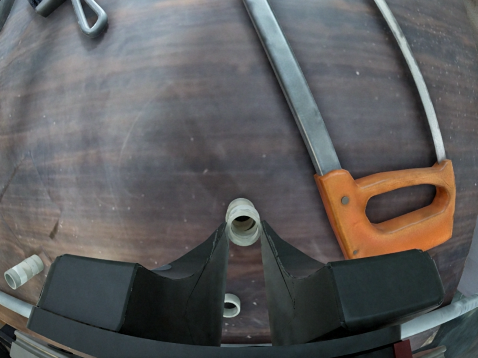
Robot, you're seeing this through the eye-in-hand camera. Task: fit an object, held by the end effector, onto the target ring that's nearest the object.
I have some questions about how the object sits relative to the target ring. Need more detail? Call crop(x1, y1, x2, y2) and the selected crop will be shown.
crop(200, 180, 300, 280)
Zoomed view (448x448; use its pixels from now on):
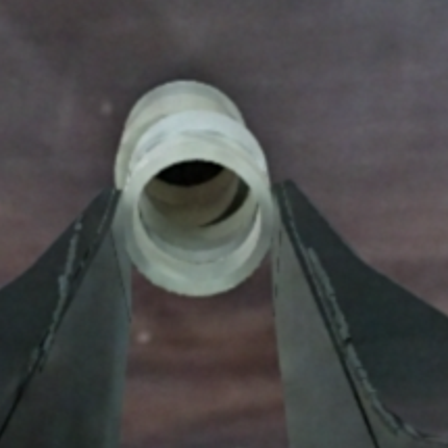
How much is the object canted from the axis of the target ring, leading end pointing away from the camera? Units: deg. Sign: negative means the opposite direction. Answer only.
+9
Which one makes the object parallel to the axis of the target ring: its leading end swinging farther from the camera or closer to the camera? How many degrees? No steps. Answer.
closer, 9°
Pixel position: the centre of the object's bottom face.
(198, 206)
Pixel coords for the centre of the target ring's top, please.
(197, 197)
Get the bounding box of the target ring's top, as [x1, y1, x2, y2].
[125, 127, 270, 263]
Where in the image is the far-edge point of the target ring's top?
(197, 263)
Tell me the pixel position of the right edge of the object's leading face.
(272, 205)
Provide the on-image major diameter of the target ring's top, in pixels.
145 px
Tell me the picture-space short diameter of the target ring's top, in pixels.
135 px
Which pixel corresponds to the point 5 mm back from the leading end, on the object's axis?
(197, 213)
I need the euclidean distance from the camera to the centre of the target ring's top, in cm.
15.5 cm
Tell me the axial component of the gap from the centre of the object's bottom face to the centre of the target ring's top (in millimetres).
2 mm
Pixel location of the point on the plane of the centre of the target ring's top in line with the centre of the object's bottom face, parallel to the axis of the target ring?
(198, 200)
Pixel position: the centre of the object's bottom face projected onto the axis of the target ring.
(197, 202)
